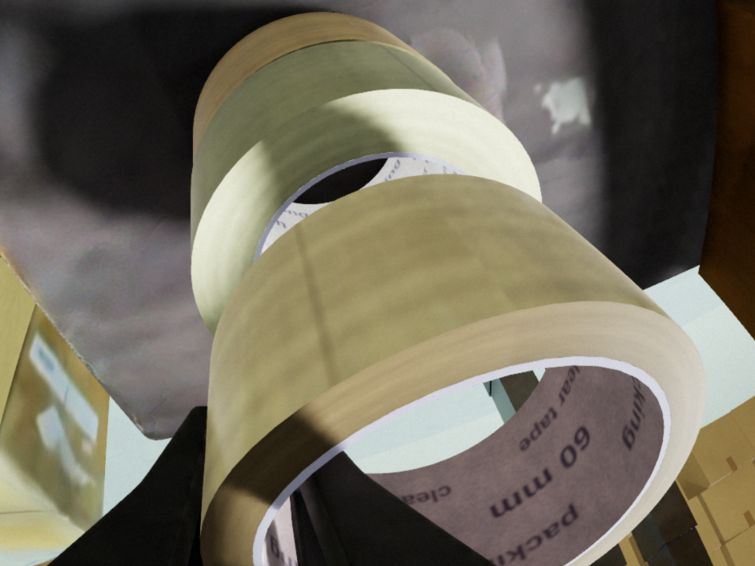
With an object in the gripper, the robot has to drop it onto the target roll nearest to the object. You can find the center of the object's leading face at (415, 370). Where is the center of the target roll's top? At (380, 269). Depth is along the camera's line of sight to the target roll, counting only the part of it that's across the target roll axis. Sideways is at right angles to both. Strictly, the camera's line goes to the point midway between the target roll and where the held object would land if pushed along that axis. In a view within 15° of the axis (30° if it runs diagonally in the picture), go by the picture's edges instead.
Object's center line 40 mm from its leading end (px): (469, 506)
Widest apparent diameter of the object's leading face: 396 px
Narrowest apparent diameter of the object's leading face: 299 px
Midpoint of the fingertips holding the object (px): (248, 426)
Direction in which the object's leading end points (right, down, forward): [-0.01, -0.48, 0.88]
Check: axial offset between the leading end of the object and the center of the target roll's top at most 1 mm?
No
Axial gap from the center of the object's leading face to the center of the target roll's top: 43 mm
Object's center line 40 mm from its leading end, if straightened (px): (471, 521)
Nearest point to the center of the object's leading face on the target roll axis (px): (426, 379)
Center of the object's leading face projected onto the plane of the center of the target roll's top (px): (369, 259)
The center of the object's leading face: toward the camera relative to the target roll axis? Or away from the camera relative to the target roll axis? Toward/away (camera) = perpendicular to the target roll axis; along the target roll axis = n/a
Toward
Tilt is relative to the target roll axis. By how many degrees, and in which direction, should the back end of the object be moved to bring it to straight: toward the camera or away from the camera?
11°, away from the camera
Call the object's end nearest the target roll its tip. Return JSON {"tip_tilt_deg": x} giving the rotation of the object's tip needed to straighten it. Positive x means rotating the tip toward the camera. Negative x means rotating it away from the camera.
{"tip_tilt_deg": 11}
